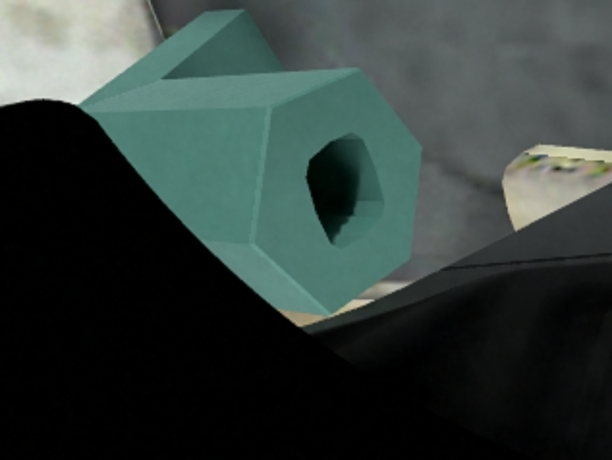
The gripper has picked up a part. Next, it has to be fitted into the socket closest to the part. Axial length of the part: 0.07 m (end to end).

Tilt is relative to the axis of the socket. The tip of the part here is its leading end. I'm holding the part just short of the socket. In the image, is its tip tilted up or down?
Up

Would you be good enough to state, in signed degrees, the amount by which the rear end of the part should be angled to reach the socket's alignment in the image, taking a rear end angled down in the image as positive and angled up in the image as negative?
-4°

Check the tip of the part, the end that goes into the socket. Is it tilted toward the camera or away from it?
Away from it

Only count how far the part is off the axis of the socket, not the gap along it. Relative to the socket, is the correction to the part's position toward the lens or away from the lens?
Toward the lens

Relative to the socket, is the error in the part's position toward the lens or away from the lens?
Away from the lens
